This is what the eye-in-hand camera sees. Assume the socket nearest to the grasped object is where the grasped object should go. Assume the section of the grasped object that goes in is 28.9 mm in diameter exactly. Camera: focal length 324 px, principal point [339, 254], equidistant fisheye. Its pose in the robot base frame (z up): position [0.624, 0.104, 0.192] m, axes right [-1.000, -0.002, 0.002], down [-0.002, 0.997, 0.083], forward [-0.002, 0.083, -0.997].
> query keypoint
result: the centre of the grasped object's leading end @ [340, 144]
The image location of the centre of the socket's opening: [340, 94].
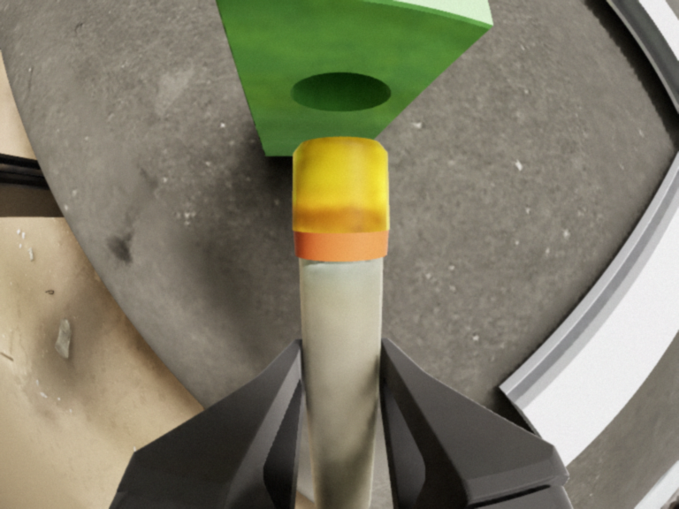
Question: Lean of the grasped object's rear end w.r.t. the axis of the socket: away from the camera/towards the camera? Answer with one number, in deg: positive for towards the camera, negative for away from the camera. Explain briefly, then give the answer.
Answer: Leading end at [340, 144]
50 mm back along its center line: [341, 306]
If it were straight, that would be at [339, 310]
The difference has a component of 3.2 px away from the camera
At about 0.79 px/mm, that's 3.2 / 0.79 = 4.1 mm
Its rear end leans asin(4.1 / 50) = 5° that way, so its leading end points towards the camera
=> -5
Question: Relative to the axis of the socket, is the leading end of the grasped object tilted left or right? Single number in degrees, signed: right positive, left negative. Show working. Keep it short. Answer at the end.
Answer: Leading end at [340, 144]
50 mm back along its center line: [341, 306]
If it were straight, that would be at [339, 310]
The difference has a component of 1.7 px right
At about 3.23 px/mm, that's 1.7 / 3.23 = 0.5 mm
Its rear end leans asin(0.5 / 50) = 1° that way, so its leading end points left
=> -1
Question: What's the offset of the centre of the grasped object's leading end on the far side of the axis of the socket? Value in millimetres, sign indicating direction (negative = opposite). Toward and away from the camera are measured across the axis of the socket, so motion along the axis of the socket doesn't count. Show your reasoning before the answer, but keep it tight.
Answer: Leading end at [340, 144], socket at [340, 94]
Gap along the axis ≈ 15.1 mm
Pushed straight in, it lands at [340, 98]
Its miss has a component of 4.0 px away from the camera
Scale that way ≈ 1.25 px/mm
Offset = 4.0 / 1.25 = 3.2 mm
=> 3.2
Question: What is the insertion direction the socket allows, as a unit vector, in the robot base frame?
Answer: [0.00, -1.00, 0.00]
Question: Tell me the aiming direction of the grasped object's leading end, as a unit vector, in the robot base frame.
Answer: [0.01, -1.00, 0.08]
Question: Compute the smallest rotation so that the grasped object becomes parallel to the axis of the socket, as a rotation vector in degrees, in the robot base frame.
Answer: [5, 0, -1]
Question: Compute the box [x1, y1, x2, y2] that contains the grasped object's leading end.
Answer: [296, 135, 383, 150]
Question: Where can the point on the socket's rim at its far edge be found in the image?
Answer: [340, 111]
